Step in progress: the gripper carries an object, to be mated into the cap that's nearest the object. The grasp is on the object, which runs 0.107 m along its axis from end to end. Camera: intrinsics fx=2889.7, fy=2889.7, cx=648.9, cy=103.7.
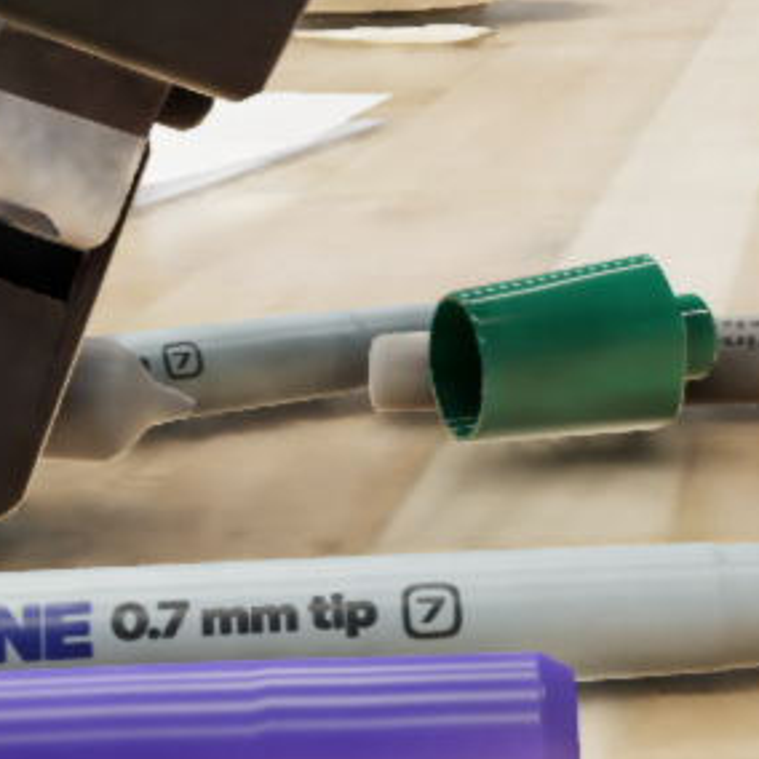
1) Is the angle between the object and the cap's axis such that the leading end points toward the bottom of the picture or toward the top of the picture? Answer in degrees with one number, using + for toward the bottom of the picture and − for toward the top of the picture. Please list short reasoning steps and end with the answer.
Leading end at [193, 406]
10 mm back along its center line: [89, 397]
If it were straight, that would be at [91, 418]
The difference has a component of 20.6 px toward the top of the picture
At about 10.61 px/mm, that's 20.6 / 10.61 = 1.9 mm
Its rear end leans asin(1.9 / 10) = 11° that way, so its leading end points toward the bottom of the picture
Answer: 11
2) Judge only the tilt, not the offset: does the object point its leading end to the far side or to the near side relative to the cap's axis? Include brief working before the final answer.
If it were straight, the object would be seen about 74° from end-on
It's seen about 80° from end-on
Its rear end leans 80 - 74 = 6° to the far side, so its leading end points to the near side
Answer: near side
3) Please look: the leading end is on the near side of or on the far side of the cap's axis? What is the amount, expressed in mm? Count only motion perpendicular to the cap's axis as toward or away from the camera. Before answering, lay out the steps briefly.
Leading end at [193, 406], cap at [456, 367]
Gap along the axis ≈ 29.1 mm
Pushed straight in, it lands at [474, 374]
Its miss has a component of 17.2 px to the near side
Scale that way ≈ 3.66 px/mm
Offset = 17.2 / 3.66 = 4.7 mm
Answer: near side, 4.7 mm
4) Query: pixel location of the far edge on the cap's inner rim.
[431, 370]
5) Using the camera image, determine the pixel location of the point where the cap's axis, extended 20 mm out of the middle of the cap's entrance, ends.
[268, 388]
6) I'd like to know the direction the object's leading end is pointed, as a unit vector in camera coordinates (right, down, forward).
[0.94, 0.12, 0.31]
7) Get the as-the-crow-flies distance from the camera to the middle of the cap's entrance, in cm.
29.6 cm
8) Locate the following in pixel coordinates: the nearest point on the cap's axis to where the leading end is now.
[179, 398]
